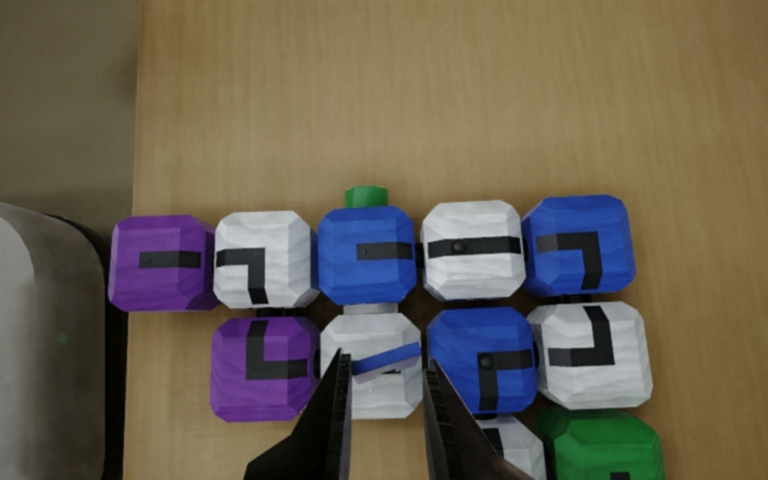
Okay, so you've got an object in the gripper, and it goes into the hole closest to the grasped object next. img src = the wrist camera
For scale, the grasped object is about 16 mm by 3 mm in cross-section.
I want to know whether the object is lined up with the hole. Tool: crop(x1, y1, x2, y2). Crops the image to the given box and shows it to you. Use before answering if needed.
crop(310, 320, 470, 480)
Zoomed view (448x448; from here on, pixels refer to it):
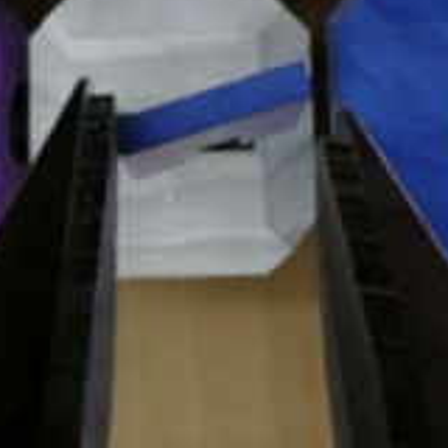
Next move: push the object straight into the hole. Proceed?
No. Tilt the object's tail end 2° to the left and 13° toward the bottom of the picture, pivoting on its leading end. Turn it 16° clockwise, as seen from its tail end. Shift the object 4.2 mm to the left and 0.5 mm toward the top of the picture. Then push it straight in.
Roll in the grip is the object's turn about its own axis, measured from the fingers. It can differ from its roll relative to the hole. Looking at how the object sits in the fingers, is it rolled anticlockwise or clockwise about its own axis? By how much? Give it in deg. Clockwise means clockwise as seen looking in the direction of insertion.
anticlockwise, 18°
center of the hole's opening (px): [167, 132]
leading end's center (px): [209, 142]
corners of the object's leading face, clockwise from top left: [130, 156], [281, 107], [288, 128], [136, 179]
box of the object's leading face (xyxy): [130, 107, 288, 179]
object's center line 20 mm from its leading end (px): [213, 111]
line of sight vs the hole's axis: 7°
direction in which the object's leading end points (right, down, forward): [-0.01, 0.40, 0.92]
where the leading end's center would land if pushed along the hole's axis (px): [210, 138]
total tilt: 14°
